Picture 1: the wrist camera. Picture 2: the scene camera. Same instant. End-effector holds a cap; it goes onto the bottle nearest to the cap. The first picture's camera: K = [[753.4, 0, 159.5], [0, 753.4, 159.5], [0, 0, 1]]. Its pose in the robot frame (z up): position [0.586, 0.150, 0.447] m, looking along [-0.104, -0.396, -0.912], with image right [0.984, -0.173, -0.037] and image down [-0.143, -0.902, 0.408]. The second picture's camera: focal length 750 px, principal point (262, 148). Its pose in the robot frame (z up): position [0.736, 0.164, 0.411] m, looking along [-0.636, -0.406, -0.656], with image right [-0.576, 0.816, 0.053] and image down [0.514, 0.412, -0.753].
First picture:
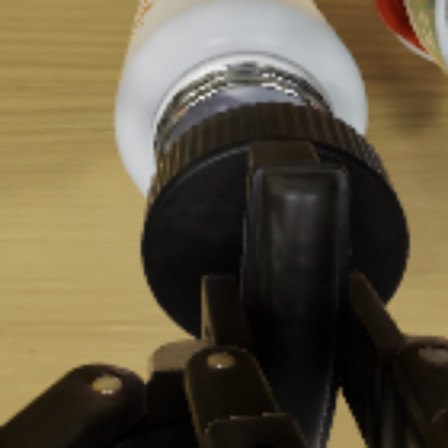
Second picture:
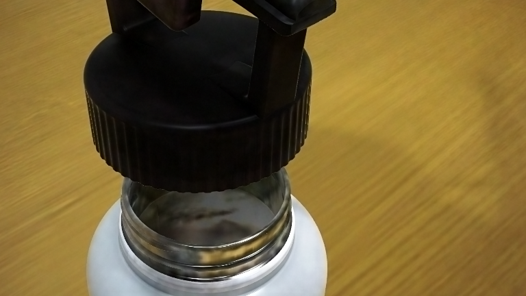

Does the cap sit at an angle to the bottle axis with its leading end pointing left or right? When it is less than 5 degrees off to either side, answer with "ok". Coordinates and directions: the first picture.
ok

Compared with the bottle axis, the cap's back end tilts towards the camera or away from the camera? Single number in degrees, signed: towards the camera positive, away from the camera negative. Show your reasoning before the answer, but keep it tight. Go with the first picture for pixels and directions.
Leading end at (267, 211)
50 mm back along its center line: (284, 330)
If it were straight, that would be at (288, 318)
The difference has a component of 11.7 px away from the camera
At about 3.73 px/mm, that's 11.7 / 3.73 = 3.1 mm
Its back end leans asin(3.1 / 50) = 4° that way, so its leading end points towards the camera
Final answer: -4

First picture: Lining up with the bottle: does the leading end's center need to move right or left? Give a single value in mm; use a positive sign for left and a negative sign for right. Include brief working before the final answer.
Leading end at (267, 211), bottle at (248, 169)
Gap along the axis ≈ 28.6 mm
Pushed straight on, it lands at (258, 168)
Its miss has a component of 9.9 px right
Scale that way ≈ 3.2 px/mm
Offset = 9.9 / 3.2 = 3.1 mm
Final answer: +3.1
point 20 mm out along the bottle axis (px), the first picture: (253, 198)
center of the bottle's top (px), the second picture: (207, 184)
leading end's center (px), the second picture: (201, 124)
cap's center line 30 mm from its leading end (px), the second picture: (197, 41)
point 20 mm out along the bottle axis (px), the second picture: (207, 140)
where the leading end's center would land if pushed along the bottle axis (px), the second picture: (201, 188)
